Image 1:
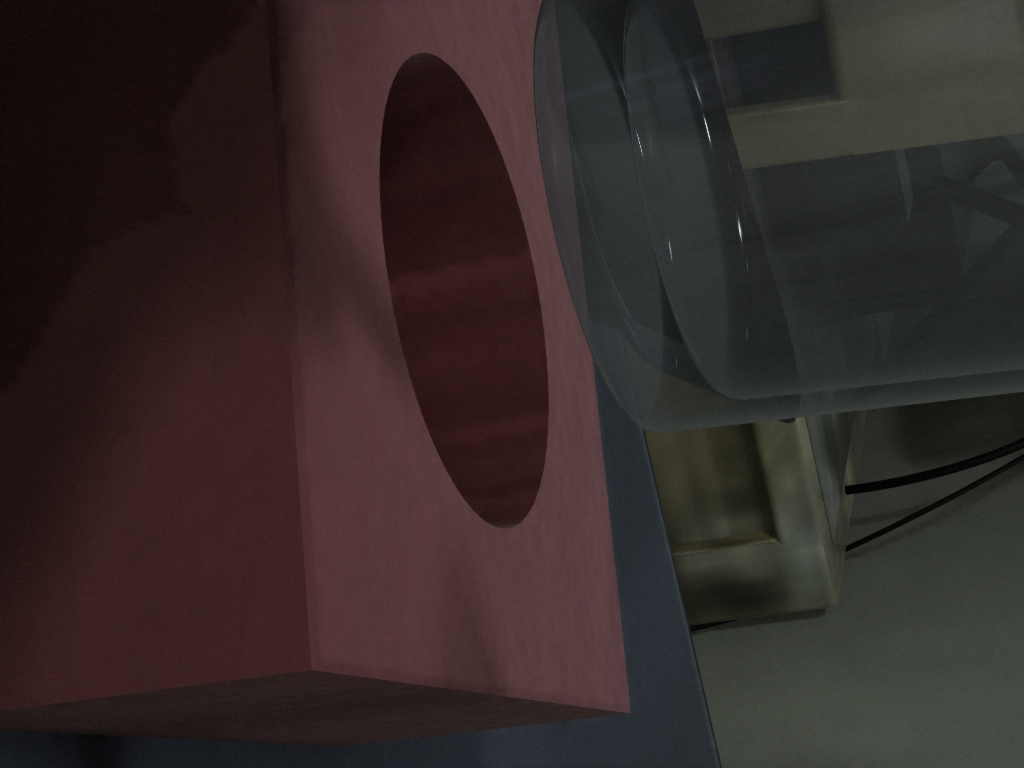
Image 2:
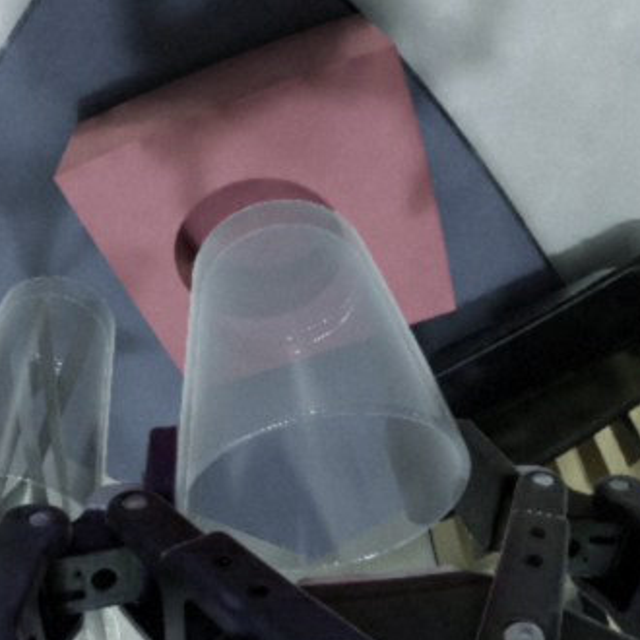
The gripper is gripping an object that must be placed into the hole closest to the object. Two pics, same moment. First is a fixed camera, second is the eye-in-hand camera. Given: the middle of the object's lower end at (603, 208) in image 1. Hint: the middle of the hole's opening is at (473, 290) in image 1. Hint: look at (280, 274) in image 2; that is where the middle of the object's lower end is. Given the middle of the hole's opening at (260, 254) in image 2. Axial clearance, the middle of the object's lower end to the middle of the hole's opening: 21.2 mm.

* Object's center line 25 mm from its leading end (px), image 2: (290, 318)
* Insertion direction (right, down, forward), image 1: [-0.94, 0.16, 0.29]
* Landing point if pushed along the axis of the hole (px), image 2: (274, 241)
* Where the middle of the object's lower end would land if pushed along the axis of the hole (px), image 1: (460, 236)
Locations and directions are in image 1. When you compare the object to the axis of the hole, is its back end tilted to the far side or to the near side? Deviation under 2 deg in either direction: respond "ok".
ok
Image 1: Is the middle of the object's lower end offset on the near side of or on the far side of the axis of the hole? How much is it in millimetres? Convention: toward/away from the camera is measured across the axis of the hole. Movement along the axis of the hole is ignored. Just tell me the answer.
0.8 mm to the near side
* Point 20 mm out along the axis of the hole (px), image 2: (265, 284)
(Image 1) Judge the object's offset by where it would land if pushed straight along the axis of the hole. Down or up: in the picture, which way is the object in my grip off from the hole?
up
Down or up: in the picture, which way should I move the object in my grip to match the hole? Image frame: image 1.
down
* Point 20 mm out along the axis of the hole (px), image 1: (607, 265)
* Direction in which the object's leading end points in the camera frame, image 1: [-0.94, 0.18, 0.29]
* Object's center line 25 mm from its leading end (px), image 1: (780, 170)
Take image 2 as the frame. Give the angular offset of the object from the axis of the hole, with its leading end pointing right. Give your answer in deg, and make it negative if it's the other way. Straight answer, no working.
-1
